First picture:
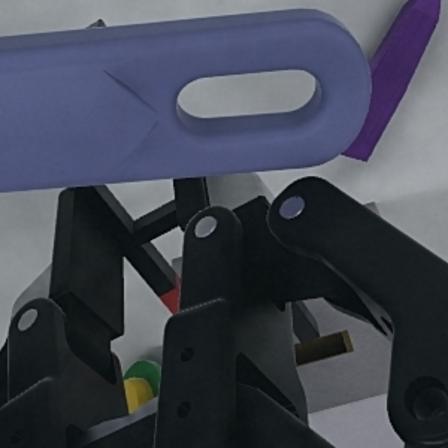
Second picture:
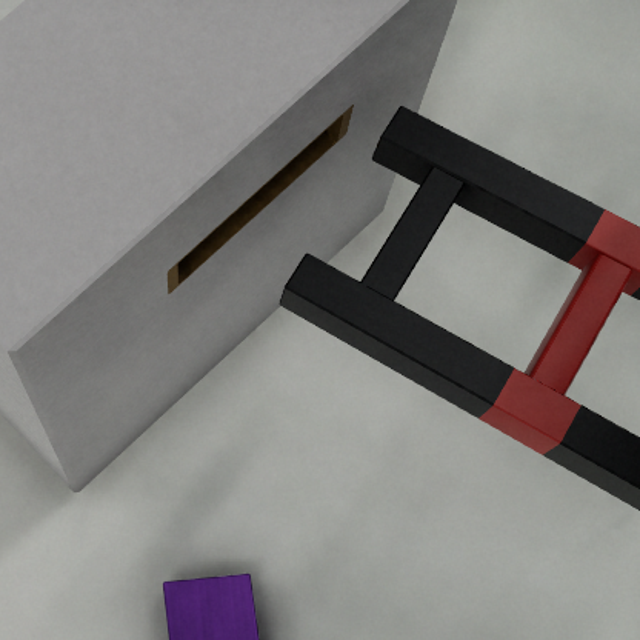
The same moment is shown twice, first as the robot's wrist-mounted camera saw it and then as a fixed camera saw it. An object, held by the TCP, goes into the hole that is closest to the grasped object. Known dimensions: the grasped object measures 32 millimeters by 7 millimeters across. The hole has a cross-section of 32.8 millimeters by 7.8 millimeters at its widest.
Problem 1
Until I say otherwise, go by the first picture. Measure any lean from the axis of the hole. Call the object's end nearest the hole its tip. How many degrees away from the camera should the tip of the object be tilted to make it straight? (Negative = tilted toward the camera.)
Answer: 4°

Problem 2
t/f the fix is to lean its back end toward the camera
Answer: true

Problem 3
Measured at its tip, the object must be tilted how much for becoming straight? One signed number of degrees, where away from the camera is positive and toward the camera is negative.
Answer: +4°

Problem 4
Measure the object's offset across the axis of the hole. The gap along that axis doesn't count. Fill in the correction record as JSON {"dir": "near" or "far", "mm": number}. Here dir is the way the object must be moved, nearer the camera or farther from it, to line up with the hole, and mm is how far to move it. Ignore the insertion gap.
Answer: {"dir": "far", "mm": 3.5}

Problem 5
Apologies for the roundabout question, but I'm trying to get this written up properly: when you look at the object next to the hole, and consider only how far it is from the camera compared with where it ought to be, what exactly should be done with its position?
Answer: Move it farther from the camera

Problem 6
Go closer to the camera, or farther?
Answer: Farther.

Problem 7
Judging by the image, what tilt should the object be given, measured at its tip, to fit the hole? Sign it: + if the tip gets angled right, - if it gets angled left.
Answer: -14°

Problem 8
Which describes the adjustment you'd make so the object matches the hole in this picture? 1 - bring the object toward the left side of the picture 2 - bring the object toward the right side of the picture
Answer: 2

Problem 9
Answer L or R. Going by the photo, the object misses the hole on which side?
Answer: L
